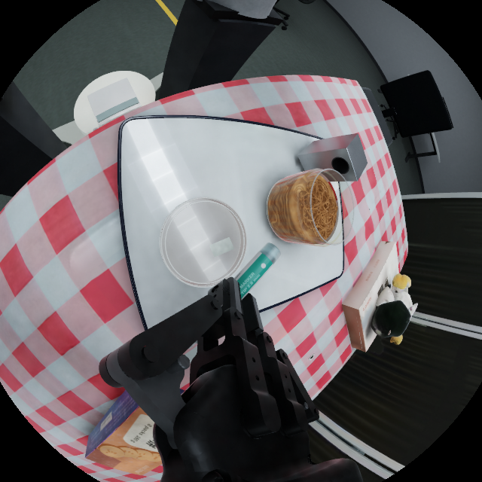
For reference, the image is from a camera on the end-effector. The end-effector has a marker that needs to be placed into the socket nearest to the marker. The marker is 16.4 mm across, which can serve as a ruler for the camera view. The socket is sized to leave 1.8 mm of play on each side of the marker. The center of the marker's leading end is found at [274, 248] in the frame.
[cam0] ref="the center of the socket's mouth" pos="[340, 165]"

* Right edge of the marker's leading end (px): [281, 254]
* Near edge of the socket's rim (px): [344, 160]
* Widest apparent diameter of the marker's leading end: 18 px
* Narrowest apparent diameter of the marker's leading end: 6 px
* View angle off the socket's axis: 37 deg
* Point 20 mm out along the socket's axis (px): [333, 174]
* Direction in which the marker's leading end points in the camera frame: [0.67, -0.71, 0.22]
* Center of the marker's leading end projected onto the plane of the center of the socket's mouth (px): [337, 169]

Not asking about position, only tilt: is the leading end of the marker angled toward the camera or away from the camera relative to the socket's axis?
Toward

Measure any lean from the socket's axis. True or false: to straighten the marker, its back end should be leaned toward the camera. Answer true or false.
true

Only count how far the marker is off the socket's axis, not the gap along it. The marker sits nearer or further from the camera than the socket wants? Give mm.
Further, 7.4 mm.
